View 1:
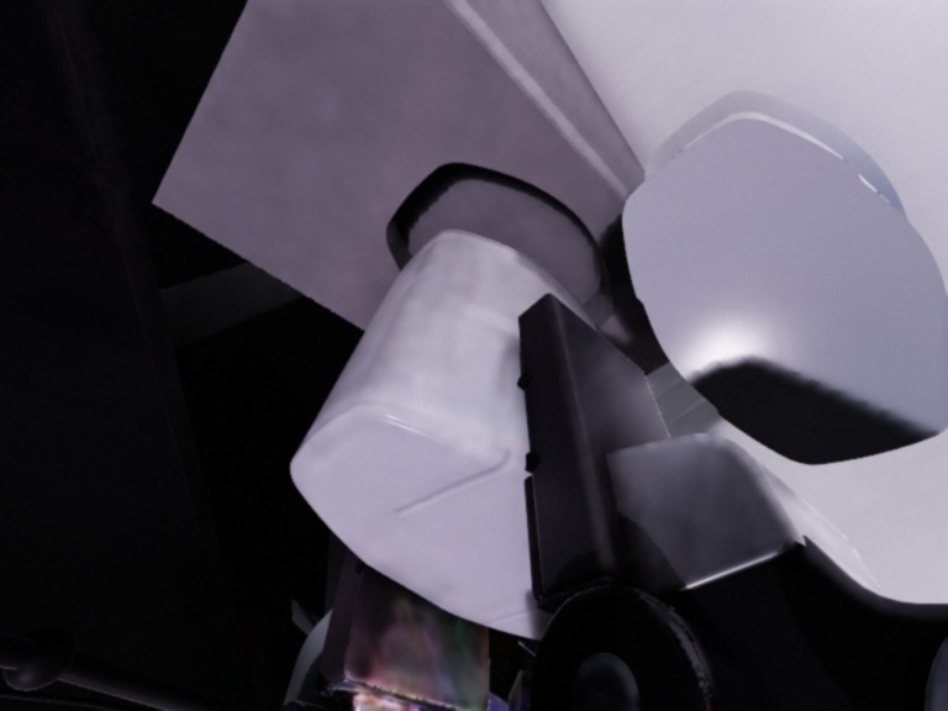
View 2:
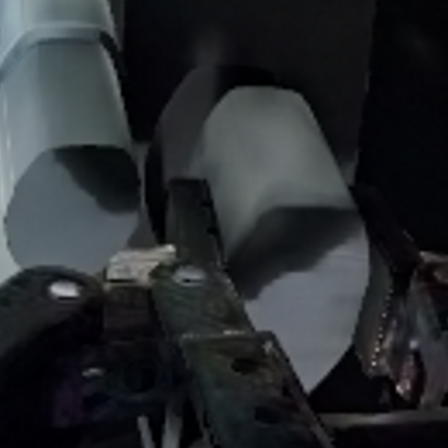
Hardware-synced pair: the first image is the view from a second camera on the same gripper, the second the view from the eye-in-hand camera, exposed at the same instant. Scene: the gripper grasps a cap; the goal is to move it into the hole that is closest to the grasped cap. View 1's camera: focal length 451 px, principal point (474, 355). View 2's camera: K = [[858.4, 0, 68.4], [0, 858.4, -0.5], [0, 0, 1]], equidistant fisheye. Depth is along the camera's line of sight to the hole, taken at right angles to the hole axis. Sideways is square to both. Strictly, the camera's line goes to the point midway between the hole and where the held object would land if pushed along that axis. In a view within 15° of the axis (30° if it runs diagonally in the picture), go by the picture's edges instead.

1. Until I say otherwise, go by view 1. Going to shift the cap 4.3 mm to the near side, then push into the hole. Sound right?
Not yet. Tilt the cap's back end 8.6° right and 8.6° to the far side, pivoting on its leading end. Then make that move, and guide it straight in.
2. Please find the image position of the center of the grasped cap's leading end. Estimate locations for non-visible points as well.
(506, 334)
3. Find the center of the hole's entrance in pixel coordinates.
(507, 277)
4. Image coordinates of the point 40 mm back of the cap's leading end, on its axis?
(480, 508)
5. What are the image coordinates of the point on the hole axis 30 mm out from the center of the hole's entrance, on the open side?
(523, 380)
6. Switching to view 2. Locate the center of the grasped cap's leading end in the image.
(249, 183)
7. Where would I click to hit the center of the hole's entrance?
(222, 173)
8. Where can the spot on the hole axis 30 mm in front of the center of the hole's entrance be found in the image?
(240, 219)
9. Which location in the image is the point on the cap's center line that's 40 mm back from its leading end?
(281, 295)
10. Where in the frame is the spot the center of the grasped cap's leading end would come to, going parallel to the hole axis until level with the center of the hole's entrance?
(240, 165)
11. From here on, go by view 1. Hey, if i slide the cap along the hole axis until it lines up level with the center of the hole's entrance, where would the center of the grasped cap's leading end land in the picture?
(501, 295)
